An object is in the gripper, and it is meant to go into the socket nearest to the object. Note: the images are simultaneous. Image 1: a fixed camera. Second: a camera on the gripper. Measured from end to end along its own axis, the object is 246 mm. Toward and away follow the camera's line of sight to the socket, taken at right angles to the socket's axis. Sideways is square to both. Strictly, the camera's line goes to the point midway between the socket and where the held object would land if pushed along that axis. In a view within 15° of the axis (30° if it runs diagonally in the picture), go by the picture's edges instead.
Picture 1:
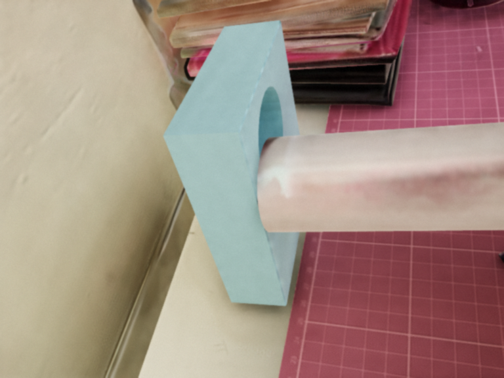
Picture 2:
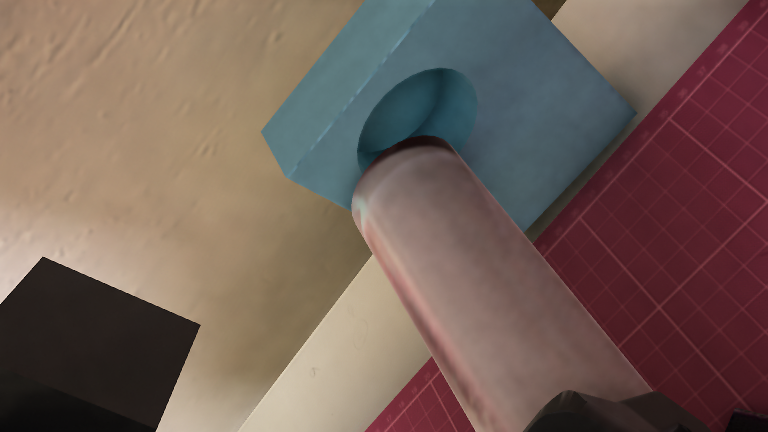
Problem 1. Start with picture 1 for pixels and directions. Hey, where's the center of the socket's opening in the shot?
(272, 136)

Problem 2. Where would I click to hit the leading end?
(271, 184)

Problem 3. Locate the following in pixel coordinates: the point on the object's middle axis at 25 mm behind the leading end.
(328, 181)

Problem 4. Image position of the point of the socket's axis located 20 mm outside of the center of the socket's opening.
(316, 134)

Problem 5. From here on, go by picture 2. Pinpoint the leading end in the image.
(405, 188)

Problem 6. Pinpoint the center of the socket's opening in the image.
(418, 132)

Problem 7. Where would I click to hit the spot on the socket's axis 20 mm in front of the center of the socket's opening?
(445, 164)

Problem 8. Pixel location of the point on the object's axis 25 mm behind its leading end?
(434, 230)

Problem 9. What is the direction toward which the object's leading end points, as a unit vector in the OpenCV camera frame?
[-0.36, -0.58, 0.73]

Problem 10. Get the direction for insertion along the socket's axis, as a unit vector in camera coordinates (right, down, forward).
[-0.40, -0.59, 0.70]

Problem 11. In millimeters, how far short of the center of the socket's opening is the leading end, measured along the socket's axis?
1.0 mm

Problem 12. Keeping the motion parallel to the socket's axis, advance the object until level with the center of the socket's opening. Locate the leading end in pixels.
(404, 186)

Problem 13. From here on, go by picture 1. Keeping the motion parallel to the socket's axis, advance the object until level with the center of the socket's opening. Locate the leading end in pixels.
(269, 184)

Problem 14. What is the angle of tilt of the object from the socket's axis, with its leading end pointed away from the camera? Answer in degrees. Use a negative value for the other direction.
1.9

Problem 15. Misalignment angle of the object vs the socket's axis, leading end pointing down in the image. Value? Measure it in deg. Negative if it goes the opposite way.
1.7

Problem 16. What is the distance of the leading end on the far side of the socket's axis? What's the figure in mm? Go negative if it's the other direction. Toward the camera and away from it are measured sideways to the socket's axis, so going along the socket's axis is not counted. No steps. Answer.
-7.1

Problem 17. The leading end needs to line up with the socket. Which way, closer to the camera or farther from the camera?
Farther
